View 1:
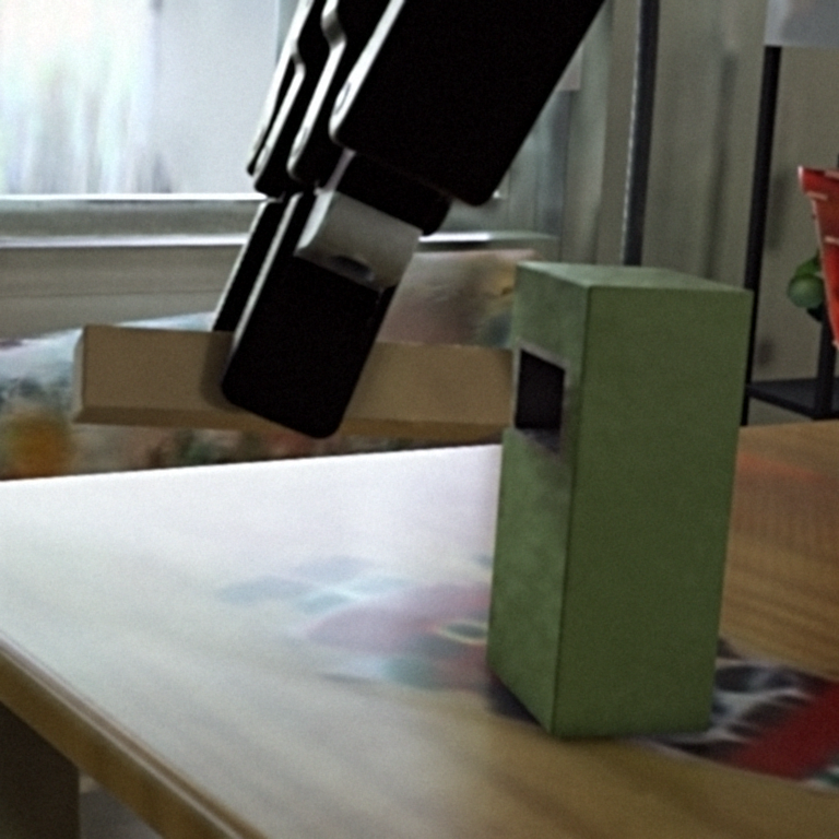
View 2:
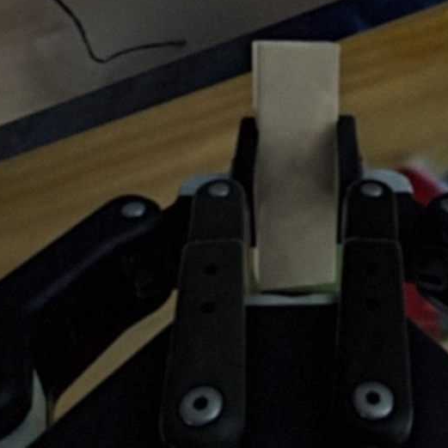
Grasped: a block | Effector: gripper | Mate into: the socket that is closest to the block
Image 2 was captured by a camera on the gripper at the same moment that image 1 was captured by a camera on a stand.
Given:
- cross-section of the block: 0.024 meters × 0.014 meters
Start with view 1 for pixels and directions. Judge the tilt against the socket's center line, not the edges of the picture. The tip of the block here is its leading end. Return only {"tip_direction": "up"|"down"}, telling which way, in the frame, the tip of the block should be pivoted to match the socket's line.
{"tip_direction": "up"}
